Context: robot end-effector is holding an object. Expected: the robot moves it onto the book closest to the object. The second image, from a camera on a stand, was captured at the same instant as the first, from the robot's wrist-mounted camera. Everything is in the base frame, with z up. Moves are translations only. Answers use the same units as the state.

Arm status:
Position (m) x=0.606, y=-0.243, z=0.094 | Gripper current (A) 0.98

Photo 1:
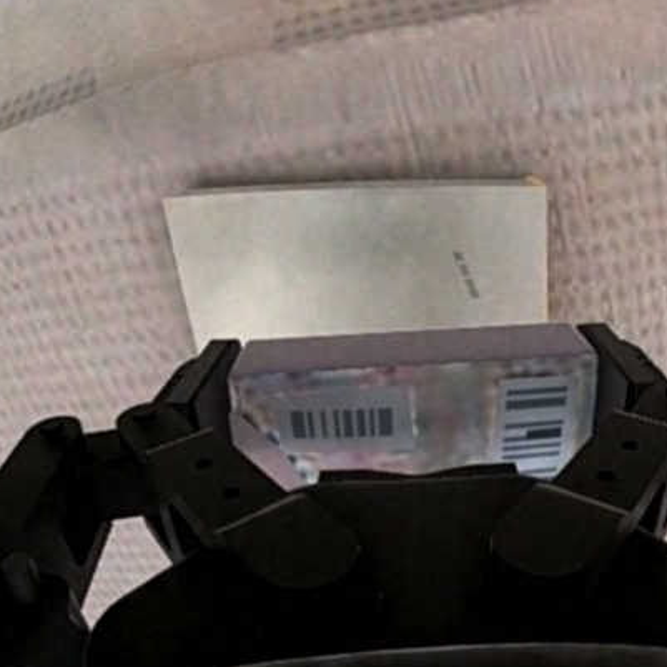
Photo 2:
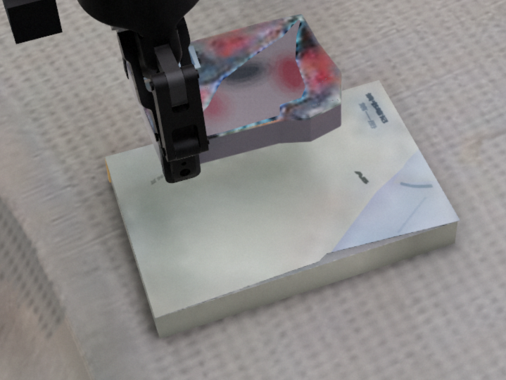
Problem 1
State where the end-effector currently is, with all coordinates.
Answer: x=0.606, y=-0.243, z=0.094
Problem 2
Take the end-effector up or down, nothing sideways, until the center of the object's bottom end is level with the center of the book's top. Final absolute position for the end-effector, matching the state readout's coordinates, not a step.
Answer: x=0.606, y=-0.243, z=0.019
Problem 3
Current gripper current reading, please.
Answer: 0.98 A
